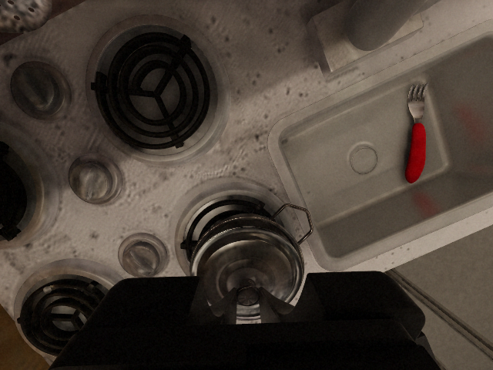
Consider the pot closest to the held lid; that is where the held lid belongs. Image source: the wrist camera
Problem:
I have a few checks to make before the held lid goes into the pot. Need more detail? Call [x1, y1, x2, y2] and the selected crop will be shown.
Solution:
[150, 180, 340, 370]
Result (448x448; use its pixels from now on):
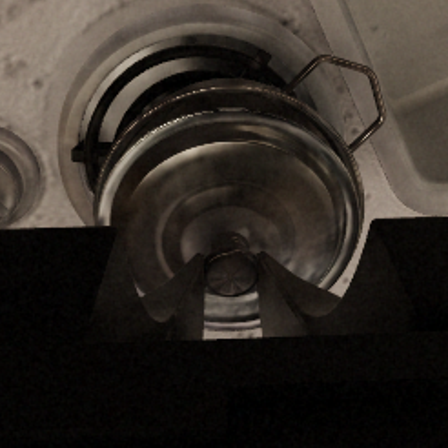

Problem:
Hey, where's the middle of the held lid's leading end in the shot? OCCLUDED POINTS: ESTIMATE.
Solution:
[229, 225]

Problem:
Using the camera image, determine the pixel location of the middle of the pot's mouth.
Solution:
[229, 214]

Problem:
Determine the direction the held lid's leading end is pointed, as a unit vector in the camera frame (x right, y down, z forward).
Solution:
[-0.02, -0.25, 0.97]

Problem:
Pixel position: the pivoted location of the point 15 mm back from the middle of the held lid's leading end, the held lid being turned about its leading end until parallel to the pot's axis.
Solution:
[230, 256]

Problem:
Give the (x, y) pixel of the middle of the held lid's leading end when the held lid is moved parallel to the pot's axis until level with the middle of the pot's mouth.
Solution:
[228, 213]

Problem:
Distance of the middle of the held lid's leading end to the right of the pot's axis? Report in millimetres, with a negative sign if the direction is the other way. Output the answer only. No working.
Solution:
0

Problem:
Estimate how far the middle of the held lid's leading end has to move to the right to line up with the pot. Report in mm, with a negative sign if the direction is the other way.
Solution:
0

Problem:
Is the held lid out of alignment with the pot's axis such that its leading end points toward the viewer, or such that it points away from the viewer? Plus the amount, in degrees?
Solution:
5° toward

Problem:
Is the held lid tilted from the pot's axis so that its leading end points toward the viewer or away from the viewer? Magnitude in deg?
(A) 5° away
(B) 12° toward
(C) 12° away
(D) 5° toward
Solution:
D

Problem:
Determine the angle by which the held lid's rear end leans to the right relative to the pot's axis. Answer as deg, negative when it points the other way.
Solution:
0
